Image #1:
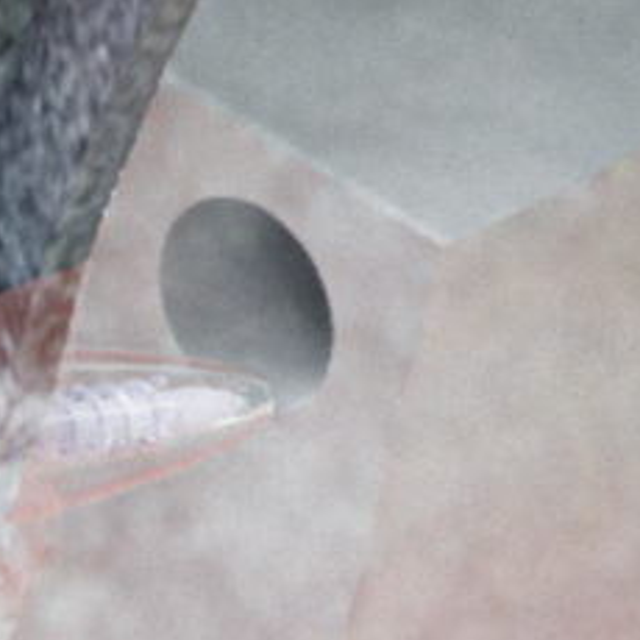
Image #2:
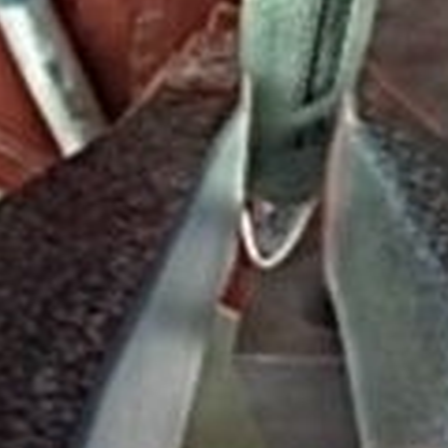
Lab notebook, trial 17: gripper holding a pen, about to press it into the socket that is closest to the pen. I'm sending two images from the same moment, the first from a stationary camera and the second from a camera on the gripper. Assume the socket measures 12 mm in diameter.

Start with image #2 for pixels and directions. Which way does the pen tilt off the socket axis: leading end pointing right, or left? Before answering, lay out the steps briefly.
Leading end at (264, 255)
30 mm back along its center line: (294, 85)
If it were straight, that would be at (204, 56)
The difference has a component of 79.2 px right
At about 10.74 px/mm, that's 79.2 / 10.74 = 7.4 mm
Its back end leans asin(7.4 / 30) = 14° that way, so its leading end points left
=> Left
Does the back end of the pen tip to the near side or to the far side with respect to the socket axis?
Near side
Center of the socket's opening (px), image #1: (244, 305)
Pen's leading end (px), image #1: (261, 400)
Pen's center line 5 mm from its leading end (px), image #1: (176, 411)
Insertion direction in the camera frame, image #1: [0.76, -0.37, 0.54]
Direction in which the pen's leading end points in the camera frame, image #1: [0.91, -0.13, 0.40]
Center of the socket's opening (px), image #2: (340, 286)
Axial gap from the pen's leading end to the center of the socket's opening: 6.9 mm
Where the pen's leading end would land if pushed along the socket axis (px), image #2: (276, 293)
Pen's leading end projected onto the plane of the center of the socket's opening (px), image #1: (351, 354)
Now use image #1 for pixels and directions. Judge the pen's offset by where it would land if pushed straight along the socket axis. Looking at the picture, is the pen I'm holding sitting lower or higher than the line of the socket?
lower
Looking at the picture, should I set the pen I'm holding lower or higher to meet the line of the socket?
higher
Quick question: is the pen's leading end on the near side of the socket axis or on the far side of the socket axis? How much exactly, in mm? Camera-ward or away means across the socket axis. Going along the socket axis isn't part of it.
Near side, 5.5 mm
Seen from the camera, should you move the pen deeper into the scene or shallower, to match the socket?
Deeper
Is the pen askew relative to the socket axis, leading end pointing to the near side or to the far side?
Near side
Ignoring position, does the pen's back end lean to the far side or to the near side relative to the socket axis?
Far side
